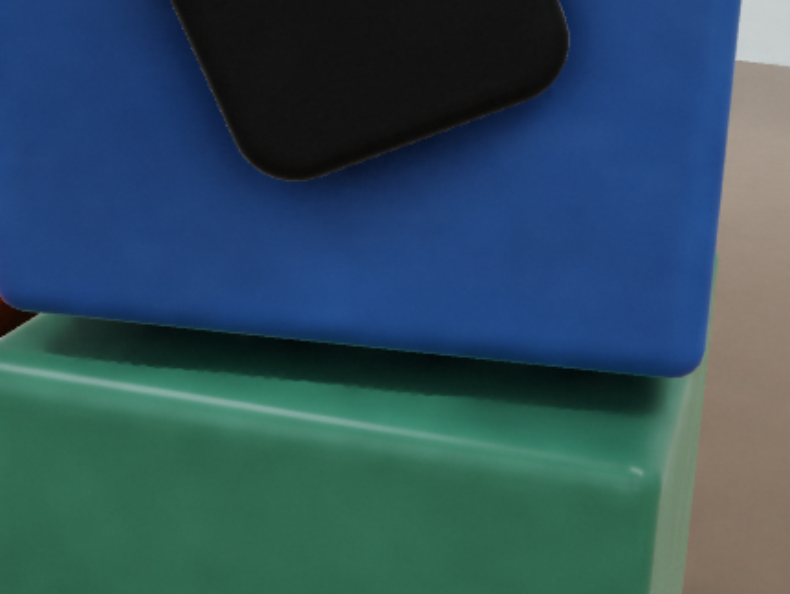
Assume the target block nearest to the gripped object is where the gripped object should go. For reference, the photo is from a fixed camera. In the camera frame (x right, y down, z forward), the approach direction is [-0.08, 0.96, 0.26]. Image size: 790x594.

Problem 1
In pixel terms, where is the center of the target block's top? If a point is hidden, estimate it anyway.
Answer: (403, 285)

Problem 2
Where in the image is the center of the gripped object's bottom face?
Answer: (415, 238)

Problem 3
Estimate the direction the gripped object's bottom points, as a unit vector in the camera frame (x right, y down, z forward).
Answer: [-0.07, 0.96, 0.26]

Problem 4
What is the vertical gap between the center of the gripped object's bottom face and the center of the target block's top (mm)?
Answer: 3

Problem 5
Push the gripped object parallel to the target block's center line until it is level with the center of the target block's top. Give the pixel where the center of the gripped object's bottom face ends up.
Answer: (413, 269)

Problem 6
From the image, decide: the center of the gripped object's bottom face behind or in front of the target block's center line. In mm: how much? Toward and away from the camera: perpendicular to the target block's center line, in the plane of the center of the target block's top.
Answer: 4 mm behind

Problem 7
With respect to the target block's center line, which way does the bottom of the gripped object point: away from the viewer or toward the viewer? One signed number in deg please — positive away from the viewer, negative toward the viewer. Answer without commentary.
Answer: 0

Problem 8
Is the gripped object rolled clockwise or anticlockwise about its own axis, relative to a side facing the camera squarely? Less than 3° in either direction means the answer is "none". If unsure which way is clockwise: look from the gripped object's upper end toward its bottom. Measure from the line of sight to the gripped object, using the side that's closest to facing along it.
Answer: Clockwise

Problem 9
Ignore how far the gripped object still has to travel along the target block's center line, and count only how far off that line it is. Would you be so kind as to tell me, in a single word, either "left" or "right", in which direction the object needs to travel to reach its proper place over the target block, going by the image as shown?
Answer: left

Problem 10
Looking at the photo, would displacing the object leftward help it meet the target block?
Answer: Yes

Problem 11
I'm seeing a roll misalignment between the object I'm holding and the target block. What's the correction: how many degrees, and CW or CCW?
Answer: 5° CW

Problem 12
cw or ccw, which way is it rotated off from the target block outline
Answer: ccw
